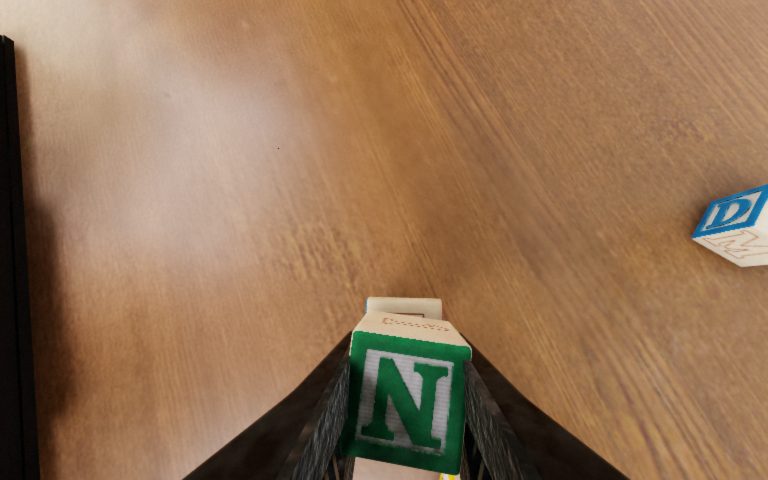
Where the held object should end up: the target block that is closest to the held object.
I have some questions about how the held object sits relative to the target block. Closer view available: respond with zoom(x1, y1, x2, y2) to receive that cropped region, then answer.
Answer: zoom(340, 260, 530, 450)
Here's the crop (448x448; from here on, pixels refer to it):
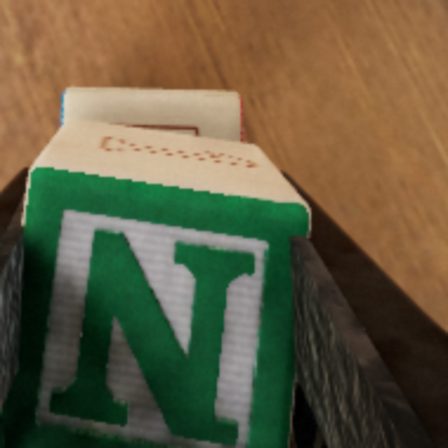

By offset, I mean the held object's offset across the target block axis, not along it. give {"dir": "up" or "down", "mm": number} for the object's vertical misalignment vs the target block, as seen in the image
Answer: {"dir": "down", "mm": 5.8}

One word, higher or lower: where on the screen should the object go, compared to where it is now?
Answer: higher

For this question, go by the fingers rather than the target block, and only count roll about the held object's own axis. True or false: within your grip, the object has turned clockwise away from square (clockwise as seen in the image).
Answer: True

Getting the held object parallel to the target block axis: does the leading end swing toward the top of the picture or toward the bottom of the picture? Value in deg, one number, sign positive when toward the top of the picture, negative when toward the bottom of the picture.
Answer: -7

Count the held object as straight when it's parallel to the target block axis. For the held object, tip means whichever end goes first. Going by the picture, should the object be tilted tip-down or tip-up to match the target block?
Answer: tip-down

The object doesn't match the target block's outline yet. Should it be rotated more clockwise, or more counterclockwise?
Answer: It should be rotated more counterclockwise.

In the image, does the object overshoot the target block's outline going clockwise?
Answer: Yes.
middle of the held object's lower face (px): (150, 230)
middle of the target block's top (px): (150, 185)
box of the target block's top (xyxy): [52, 87, 248, 292]
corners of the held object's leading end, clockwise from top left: (65, 115), (261, 143), (240, 352), (38, 318)
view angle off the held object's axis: 18 degrees
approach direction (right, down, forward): [0.07, 0.22, 0.97]
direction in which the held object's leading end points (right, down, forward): [0.07, 0.10, 0.99]
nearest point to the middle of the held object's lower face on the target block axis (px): (150, 189)
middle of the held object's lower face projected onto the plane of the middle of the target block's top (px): (150, 224)
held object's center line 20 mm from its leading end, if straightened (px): (151, 268)
